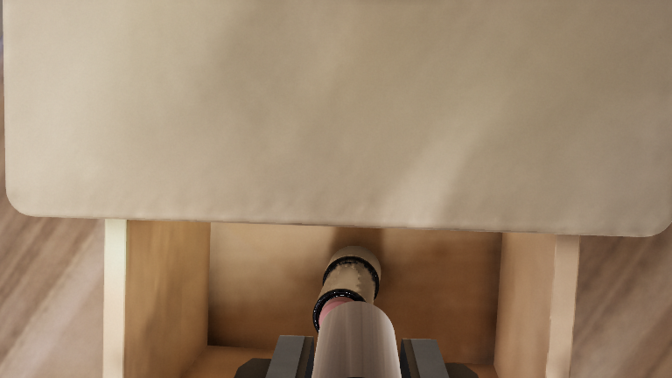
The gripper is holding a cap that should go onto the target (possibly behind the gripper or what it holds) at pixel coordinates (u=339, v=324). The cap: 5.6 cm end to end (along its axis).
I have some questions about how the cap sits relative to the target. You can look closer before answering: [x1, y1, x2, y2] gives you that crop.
[300, 248, 430, 378]
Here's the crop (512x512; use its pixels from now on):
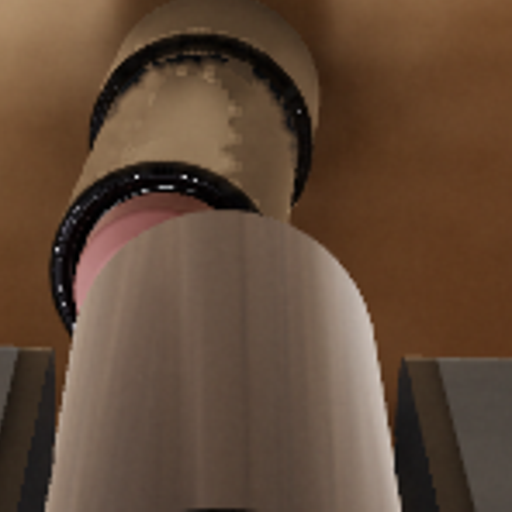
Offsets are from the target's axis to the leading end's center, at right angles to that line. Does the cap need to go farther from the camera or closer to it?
Farther from the camera, by 2.0 mm.
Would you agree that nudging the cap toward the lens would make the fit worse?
Yes
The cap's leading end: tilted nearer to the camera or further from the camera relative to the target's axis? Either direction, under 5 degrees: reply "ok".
ok
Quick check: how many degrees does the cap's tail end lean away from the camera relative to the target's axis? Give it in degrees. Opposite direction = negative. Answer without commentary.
-1
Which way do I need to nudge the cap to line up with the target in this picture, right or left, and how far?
Left, 5.1 mm
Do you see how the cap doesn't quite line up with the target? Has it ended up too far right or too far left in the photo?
It's ended up too far right.
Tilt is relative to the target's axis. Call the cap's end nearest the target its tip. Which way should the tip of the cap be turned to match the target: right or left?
Right
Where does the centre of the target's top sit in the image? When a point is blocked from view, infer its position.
(155, 302)
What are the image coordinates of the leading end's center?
(223, 357)
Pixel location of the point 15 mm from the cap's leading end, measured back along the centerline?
(223, 431)
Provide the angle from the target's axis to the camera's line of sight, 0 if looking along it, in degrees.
16 degrees
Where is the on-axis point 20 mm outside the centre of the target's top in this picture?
(128, 389)
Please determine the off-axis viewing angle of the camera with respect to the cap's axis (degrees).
16 degrees
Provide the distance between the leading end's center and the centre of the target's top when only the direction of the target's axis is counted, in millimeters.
15.2 mm
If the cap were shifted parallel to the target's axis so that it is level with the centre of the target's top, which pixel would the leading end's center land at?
(237, 293)
